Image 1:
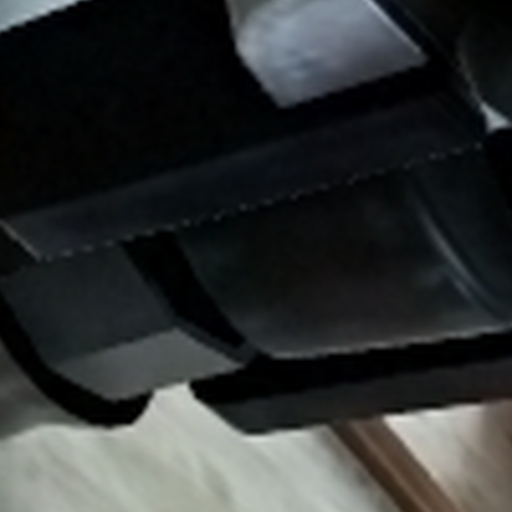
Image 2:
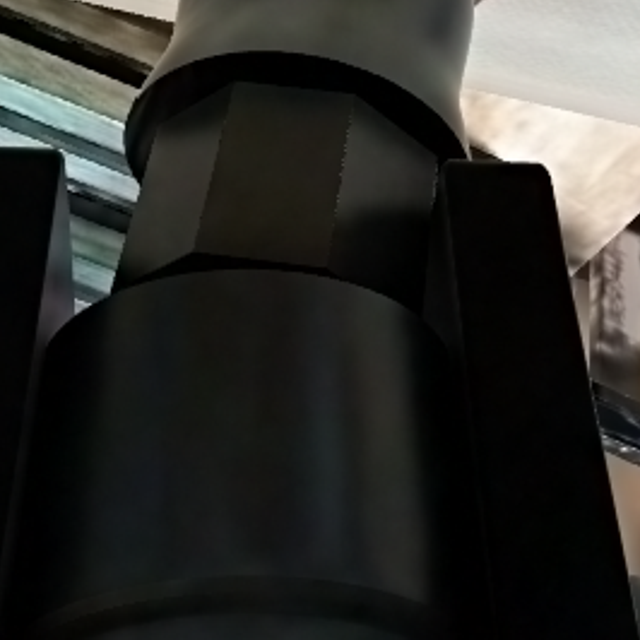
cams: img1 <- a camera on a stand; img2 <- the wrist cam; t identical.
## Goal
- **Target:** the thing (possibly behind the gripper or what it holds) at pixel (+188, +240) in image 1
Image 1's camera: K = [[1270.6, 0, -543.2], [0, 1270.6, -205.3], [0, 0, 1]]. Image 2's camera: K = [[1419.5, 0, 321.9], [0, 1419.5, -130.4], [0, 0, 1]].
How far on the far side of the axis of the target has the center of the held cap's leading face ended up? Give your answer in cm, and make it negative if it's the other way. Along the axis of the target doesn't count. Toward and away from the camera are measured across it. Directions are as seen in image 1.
0.1
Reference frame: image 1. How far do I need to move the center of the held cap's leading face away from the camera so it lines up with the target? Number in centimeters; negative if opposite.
-0.1
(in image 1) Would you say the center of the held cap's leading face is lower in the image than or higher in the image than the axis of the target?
Higher
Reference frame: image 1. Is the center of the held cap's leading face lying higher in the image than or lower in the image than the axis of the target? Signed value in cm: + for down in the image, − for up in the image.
-0.2
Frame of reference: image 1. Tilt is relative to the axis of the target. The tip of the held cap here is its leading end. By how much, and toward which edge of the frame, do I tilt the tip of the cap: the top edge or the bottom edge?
6° toward the bottom edge
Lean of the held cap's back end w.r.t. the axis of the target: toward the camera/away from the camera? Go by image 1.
Away
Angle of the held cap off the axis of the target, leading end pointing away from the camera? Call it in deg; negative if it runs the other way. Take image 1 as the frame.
-8
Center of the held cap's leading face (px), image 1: (221, 204)
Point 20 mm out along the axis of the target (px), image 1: (399, 167)
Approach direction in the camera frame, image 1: [-0.49, 0.55, 0.68]
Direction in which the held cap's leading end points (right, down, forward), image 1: [-0.62, 0.45, 0.64]
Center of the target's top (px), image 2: (263, 346)
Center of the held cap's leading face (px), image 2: (248, 385)
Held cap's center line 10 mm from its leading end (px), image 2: (245, 543)
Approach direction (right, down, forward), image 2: [0.15, -0.66, 0.74]
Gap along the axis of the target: 0.4 cm
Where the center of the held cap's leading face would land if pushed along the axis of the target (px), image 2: (259, 328)
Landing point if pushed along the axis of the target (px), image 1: (183, 218)
